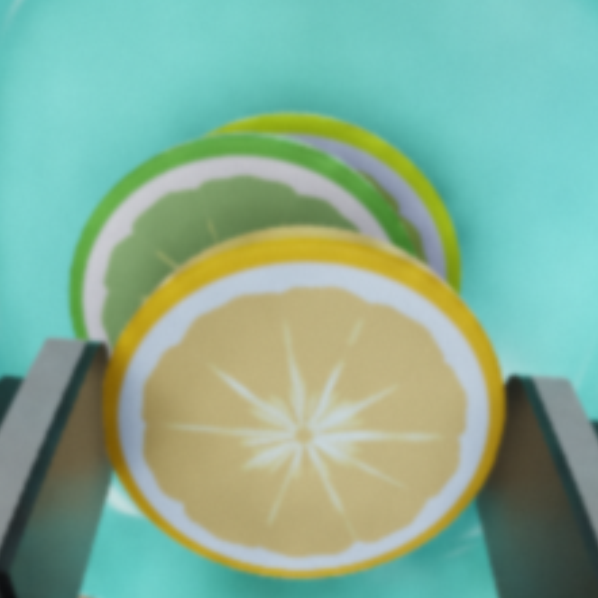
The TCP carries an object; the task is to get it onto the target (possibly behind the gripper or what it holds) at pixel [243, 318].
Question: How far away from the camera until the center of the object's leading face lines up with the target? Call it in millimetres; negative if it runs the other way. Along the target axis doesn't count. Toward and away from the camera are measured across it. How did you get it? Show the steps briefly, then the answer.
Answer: Leading end at [302, 400], target at [243, 318]
Gap along the axis ≈ 9.2 mm
Pushed straight on, it lands at [303, 365]
Its miss has a component of 42.6 px away from the camera
Scale that way ≈ 6.29 px/mm
Offset = 42.6 / 6.29 = 6.8 mm
Final answer: -6.8
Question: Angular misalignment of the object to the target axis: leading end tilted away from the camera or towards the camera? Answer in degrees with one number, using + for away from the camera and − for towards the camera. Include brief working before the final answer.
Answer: If it were straight, the object would be seen about 33° from end-on
It's seen about 32° from end-on
Its back end leans 33 - 32 = 1° towards the camera, so its leading end points away from the camera
Final answer: 1
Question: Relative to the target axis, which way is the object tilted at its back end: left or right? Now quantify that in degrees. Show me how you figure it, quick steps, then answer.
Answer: Leading end at [302, 400]
10 mm back along its center line: [304, 445]
If it were straight, that would be at [302, 446]
The difference has a component of 1.6 px right
At about 8.36 px/mm, that's 1.6 / 8.36 = 0.2 mm
Its back end leans asin(0.2 / 10) = 1° that way, so its leading end points left
Final answer: right, 1°
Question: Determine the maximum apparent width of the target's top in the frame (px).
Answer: 360 px
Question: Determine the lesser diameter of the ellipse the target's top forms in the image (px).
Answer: 319 px
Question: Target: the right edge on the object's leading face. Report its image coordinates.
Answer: [481, 411]
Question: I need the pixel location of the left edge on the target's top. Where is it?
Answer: [65, 304]
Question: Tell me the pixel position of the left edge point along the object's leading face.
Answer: [118, 387]
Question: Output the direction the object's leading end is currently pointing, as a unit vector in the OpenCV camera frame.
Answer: [0.00, -0.44, 0.90]
